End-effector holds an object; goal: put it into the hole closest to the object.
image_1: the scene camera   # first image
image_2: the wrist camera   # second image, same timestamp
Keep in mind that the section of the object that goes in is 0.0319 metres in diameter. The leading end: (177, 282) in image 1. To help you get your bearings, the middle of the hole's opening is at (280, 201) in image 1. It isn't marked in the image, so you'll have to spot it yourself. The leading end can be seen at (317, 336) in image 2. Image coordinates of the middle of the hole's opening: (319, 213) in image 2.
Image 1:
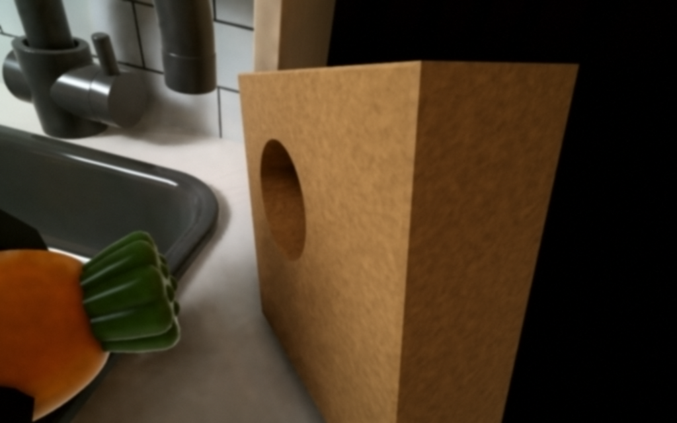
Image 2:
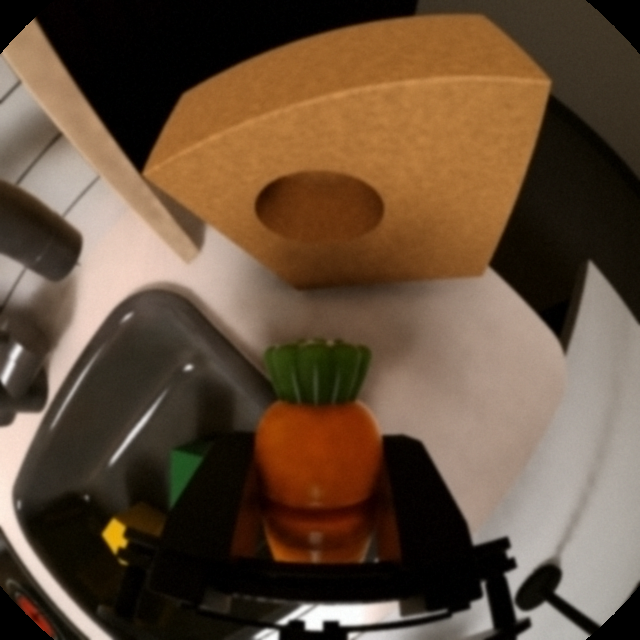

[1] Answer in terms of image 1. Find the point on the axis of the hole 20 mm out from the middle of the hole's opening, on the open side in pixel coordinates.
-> (201, 215)
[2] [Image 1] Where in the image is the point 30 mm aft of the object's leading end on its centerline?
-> (37, 326)
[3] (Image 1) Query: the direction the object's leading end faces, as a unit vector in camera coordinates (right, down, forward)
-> [0.87, -0.26, 0.43]
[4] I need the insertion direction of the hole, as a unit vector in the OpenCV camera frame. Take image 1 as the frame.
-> [0.87, -0.18, 0.46]
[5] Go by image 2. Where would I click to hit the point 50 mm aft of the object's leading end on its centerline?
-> (318, 498)
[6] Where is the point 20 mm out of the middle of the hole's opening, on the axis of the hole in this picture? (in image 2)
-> (317, 286)
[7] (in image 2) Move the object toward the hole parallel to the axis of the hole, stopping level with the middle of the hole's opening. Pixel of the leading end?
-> (320, 250)
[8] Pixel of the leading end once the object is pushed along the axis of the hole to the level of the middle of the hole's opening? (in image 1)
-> (276, 257)
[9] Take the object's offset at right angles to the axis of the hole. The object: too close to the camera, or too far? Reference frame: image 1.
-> Too far
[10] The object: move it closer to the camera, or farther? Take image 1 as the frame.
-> Closer
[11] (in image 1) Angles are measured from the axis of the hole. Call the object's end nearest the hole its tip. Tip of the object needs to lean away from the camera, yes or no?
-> Yes
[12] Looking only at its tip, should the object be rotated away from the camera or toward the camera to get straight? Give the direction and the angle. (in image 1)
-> Away from the camera, 2°
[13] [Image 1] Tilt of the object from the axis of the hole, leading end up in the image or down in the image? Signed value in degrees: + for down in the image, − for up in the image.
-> -4
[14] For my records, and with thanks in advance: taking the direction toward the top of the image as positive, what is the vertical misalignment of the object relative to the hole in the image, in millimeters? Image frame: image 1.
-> -15 mm
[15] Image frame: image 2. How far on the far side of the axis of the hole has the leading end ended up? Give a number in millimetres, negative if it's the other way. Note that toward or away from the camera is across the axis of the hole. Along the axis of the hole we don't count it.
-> +21
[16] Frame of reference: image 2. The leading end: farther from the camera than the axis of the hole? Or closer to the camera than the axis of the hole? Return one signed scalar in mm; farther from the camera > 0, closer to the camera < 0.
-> +21
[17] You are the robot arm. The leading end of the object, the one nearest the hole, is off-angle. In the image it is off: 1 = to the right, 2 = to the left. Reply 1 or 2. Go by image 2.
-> 2
